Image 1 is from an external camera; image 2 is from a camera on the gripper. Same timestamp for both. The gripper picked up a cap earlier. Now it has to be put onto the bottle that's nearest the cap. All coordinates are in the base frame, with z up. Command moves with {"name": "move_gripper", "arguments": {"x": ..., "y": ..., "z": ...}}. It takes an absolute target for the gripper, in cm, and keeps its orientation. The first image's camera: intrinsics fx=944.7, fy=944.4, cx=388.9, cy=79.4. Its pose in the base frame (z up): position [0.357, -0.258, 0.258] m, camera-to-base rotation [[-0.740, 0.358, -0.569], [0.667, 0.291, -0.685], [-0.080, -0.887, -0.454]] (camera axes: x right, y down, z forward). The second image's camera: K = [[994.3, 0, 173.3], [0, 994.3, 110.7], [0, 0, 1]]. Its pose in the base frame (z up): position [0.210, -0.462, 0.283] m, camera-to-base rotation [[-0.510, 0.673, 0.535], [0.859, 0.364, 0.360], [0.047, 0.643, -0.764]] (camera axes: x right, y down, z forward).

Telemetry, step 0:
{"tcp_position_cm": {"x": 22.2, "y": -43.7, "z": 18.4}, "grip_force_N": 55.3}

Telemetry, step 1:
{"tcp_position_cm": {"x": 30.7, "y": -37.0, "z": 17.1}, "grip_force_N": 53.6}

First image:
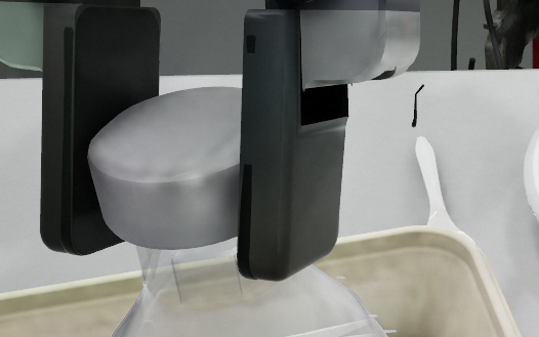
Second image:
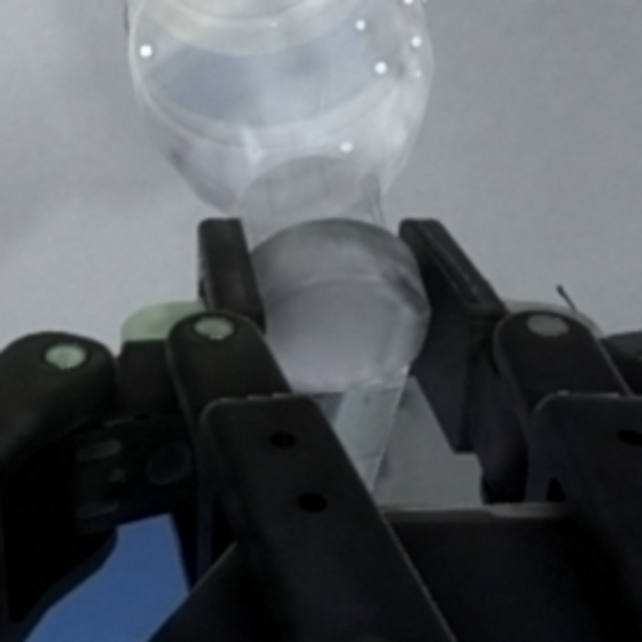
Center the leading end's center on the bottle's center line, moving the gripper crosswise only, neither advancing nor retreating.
{"name": "move_gripper", "arguments": {"x": 30.5, "y": -37.1, "z": 17.1}}
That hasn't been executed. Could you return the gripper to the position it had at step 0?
{"name": "move_gripper", "arguments": {"x": 22.2, "y": -43.7, "z": 18.4}}
